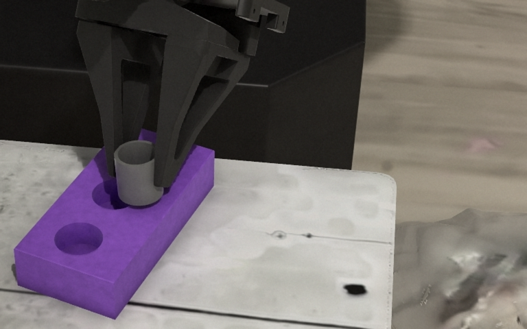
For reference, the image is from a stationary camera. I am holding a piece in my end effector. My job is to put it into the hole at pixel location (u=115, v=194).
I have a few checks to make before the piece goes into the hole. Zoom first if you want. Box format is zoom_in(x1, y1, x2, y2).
zoom_in(40, 90, 230, 280)
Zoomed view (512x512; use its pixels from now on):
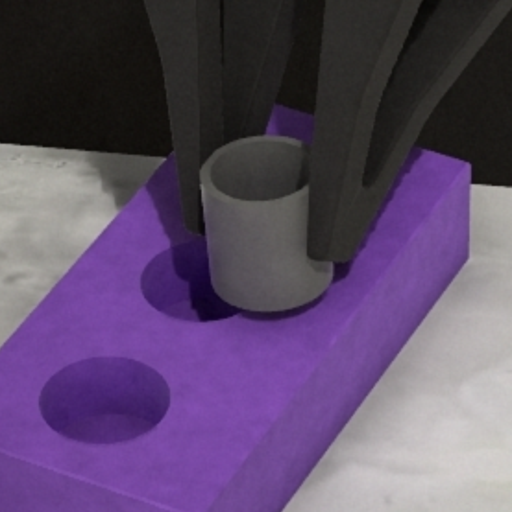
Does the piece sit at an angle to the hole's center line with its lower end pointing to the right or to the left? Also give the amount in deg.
3° right
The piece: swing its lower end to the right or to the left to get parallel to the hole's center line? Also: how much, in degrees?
3° left
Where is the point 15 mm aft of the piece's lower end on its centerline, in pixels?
(266,210)
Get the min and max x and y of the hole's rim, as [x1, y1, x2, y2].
[140, 241, 265, 321]
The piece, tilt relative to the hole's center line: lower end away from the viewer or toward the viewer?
toward
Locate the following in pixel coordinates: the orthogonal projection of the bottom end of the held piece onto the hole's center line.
(202,267)
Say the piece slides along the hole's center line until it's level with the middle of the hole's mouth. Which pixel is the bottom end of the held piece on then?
(272,287)
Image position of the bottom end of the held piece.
(272,274)
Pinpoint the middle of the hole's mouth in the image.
(203,280)
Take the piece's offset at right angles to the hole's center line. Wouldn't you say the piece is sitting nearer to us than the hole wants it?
Yes
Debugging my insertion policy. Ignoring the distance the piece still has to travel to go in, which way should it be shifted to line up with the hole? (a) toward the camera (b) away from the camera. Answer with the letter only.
b
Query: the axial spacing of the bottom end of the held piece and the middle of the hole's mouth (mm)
3
